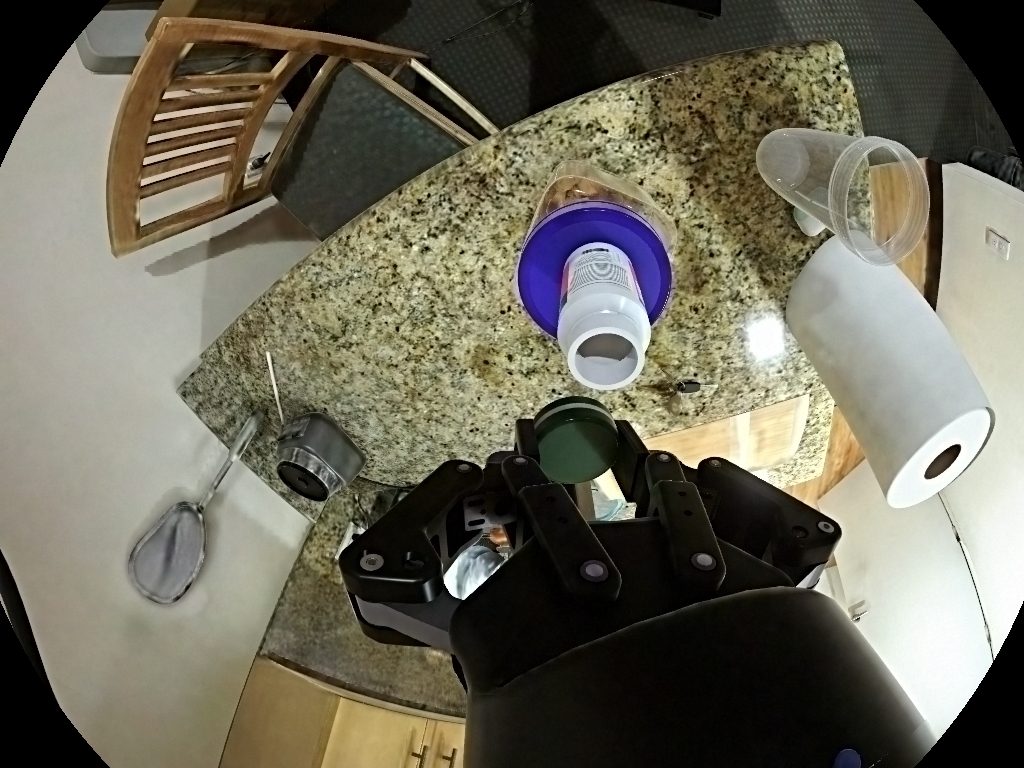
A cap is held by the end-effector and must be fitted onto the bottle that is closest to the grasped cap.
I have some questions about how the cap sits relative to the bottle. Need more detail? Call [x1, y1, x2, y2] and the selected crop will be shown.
[470, 290, 670, 490]
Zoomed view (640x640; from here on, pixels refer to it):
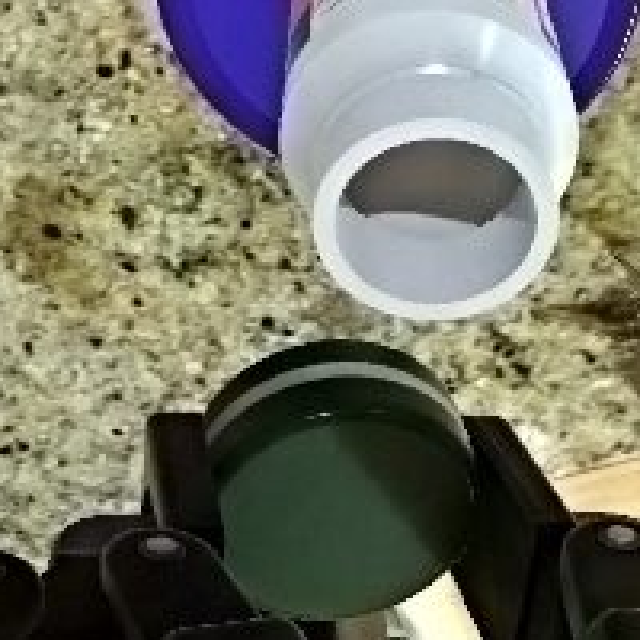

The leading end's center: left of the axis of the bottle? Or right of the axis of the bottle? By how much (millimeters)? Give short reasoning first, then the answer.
Leading end at [327, 453], bottle at [436, 225]
Gap along the axis ≈ 32.7 mm
Pushed straight on, it lands at [334, 303]
Its miss has a component of 102.4 px left
Scale that way ≈ 6.42 px/mm
Offset = 102.4 / 6.42 = 16.0 mm
So: left, 16.0 mm

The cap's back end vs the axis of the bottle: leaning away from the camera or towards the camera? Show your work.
If it were straight, the cap would be seen about 47° from end-on
It's seen about 40° from end-on
Its back end leans 47 - 40 = 7° towards the camera, so its leading end points away from the camera
So: towards

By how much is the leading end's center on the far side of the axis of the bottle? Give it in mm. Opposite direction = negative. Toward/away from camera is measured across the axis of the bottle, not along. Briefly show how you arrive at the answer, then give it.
Leading end at [327, 453], bottle at [436, 225]
Gap along the axis ≈ 32.7 mm
Pushed straight on, it lands at [334, 303]
Its miss has a component of 77.1 px away from the camera
Scale that way ≈ 5.09 px/mm
Offset = 77.1 / 5.09 = 15.1 mm
So: 15.1

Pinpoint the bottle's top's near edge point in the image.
[436, 117]

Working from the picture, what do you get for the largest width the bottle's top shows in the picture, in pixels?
248 px

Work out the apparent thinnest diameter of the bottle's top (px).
202 px

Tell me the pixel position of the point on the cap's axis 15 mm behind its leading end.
[341, 525]

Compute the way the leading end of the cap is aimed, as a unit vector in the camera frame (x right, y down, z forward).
[0.00, -0.53, 0.85]

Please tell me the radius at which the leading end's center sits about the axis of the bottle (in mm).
22.0 mm
